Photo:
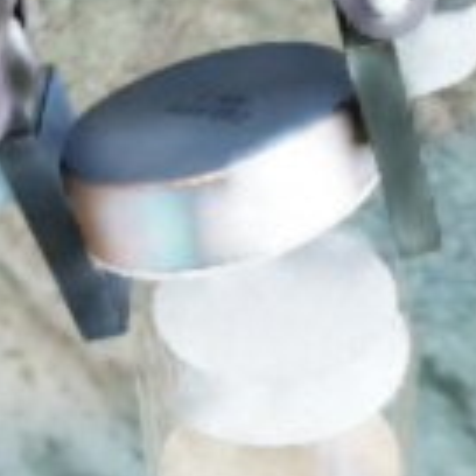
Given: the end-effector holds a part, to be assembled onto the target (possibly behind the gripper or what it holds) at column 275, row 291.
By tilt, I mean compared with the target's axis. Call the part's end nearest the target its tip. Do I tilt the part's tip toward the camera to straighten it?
No.
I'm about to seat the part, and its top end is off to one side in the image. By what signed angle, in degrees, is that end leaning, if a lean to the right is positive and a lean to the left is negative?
-13°
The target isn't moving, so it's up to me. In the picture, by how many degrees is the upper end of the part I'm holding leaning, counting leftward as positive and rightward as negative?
13°
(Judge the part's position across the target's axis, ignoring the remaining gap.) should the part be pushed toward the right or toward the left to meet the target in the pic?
toward the right
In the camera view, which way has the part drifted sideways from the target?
To the left
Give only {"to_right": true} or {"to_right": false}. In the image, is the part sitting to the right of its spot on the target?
{"to_right": false}
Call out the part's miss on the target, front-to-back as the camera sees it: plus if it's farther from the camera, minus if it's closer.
+5.8 mm
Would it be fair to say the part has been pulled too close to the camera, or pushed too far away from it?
pushed
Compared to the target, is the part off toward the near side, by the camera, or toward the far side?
Toward the far side, 5.8 mm.
